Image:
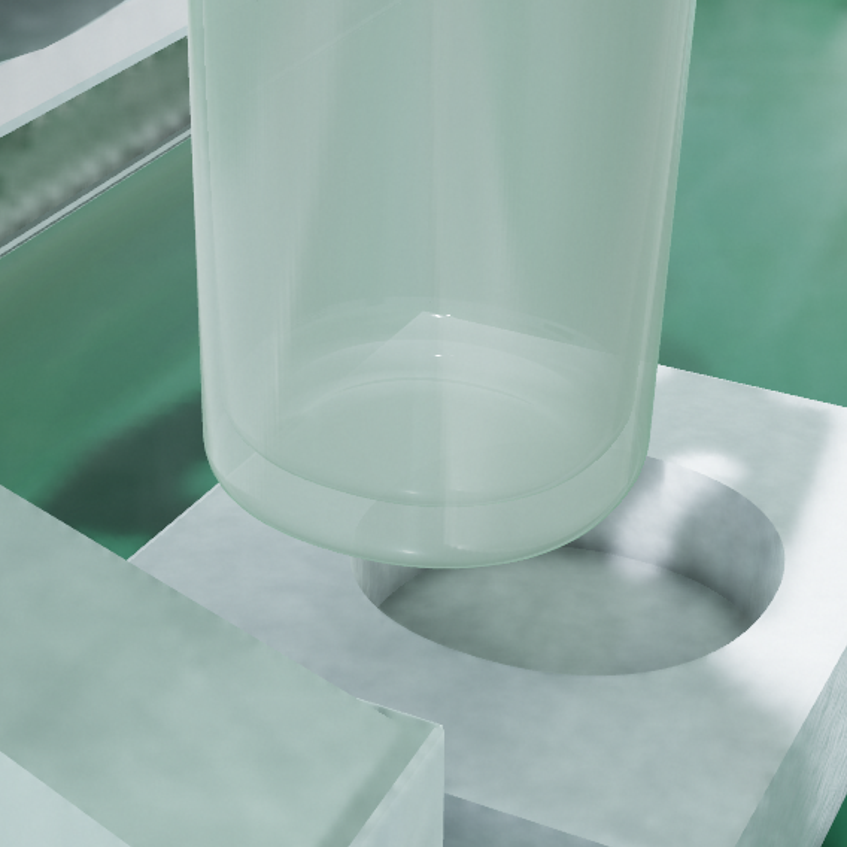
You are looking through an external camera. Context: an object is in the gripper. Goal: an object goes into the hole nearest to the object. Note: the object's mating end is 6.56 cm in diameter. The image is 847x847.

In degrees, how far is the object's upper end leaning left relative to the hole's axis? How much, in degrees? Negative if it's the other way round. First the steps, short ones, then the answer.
Bottom at [427, 457]
50 mm back along its center line: [437, 144]
If it were straight, that would be at [431, 143]
The difference has a component of 6.3 px right
At about 7.22 px/mm, that's 6.3 / 7.22 = 0.9 mm
Its upper end leans asin(0.9 / 50) = 1° that way, so its bottom points left
=> -1
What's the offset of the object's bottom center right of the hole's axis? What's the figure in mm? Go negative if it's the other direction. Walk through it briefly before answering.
Bottom at [427, 457], hole at [567, 547]
Gap along the axis ≈ 14.6 mm
Pushed straight in, it lands at [426, 539]
Its miss has a component of 141.7 px left
Scale that way ≈ 6.4 px/mm
Offset = 141.7 / 6.4 = 22.1 mm
=> -22.1
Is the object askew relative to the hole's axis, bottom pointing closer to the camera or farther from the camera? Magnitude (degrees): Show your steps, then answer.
If it were straight, the object would be seen about 60° from end-on
It's seen about 60° from end-on
Its upper end leans 60 - 60 = 0°
=> 0°
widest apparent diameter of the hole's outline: 434 px
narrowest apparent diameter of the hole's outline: 231 px
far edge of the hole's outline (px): [565, 441]
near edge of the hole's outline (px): [570, 676]
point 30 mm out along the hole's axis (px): [578, 375]
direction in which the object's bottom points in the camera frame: [-0.04, 0.84, 0.55]
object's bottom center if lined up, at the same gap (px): [572, 466]
